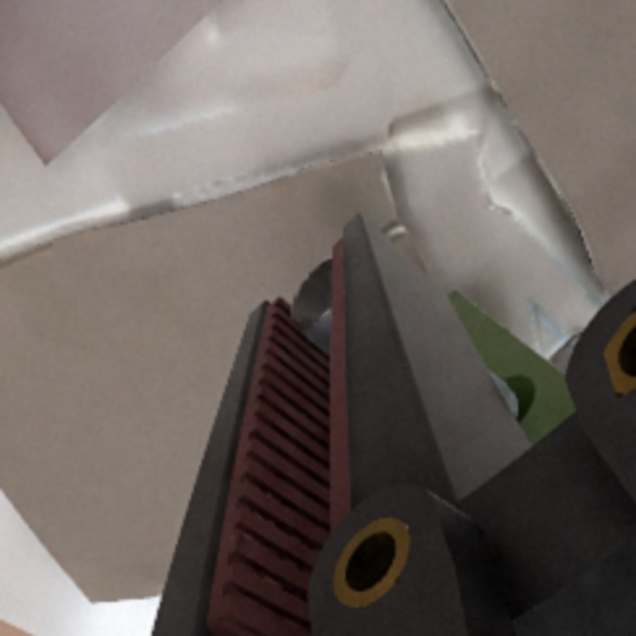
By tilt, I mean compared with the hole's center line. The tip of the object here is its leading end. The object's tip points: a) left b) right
b
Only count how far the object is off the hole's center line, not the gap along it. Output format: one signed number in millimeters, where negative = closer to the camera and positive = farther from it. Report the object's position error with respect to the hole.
-4.6
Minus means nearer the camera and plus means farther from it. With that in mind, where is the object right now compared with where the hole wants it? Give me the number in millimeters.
-4.6 mm
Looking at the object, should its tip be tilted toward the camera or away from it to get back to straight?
toward
